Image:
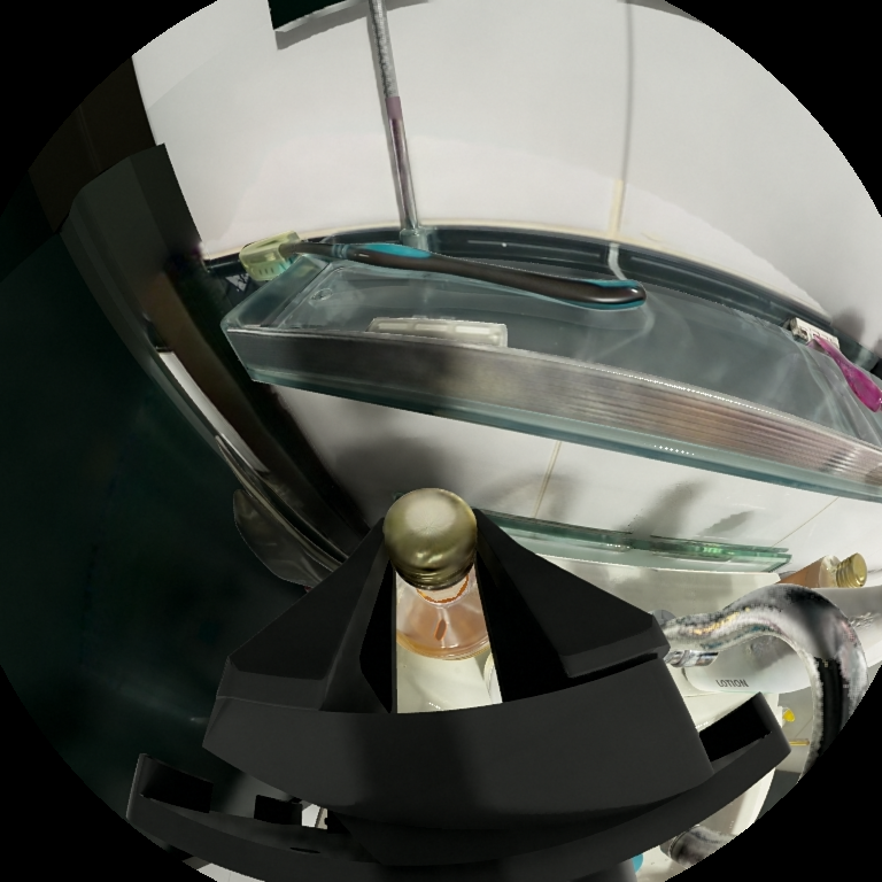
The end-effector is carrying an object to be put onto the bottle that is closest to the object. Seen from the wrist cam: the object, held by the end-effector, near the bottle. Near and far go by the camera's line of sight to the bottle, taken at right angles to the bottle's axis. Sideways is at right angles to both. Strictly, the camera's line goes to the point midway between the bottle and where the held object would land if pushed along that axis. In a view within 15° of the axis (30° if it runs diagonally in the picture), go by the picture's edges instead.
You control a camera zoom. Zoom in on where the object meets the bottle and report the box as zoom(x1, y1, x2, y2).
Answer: zoom(360, 490, 520, 650)
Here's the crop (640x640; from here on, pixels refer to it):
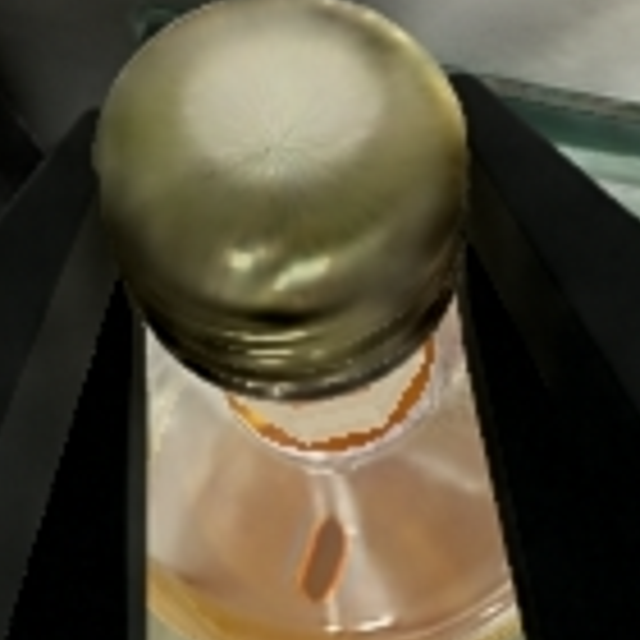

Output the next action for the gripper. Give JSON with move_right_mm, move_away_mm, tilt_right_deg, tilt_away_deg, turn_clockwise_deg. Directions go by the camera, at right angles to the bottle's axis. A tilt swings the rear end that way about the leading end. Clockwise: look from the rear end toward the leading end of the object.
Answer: {"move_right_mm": -1.0, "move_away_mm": 2.7, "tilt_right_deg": -6, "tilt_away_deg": -1, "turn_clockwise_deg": 0}

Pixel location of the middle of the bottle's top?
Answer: (311, 314)

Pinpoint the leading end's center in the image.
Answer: (293, 240)

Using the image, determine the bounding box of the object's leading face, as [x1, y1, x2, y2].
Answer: [126, 91, 463, 403]

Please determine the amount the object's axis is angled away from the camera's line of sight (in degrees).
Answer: 21

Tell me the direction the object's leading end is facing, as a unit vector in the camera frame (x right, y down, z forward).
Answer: [0.01, 0.64, 0.77]

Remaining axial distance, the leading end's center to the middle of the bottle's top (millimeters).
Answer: 32.4 mm

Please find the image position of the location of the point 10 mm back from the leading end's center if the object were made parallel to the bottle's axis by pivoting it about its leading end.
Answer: (278, 201)
